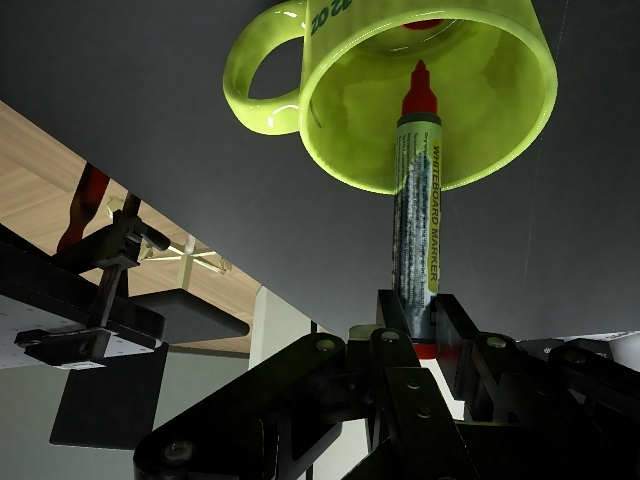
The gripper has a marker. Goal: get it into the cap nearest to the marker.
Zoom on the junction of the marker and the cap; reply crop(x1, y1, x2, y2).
crop(310, 0, 500, 190)
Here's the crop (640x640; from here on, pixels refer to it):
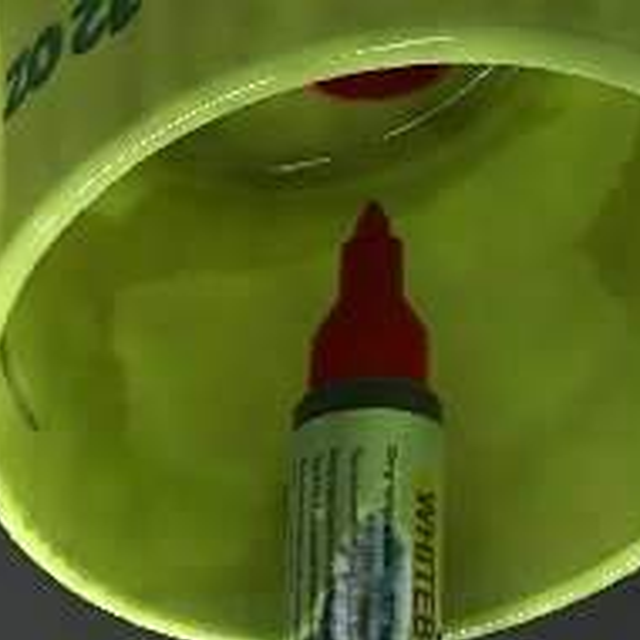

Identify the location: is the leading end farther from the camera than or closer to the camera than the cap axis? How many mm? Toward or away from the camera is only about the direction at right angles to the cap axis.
4.8 mm farther

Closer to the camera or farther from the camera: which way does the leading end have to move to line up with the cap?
closer

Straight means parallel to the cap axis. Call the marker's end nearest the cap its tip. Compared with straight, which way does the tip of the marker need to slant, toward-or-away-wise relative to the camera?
Toward the camera

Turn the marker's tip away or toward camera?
toward
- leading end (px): (373, 201)
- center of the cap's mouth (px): (375, 69)
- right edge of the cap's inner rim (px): (441, 64)
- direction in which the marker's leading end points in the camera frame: [0.06, -0.99, 0.14]
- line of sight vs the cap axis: 66°
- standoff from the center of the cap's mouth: 13.6 mm
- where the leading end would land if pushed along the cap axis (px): (375, 87)
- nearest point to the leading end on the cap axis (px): (372, 186)
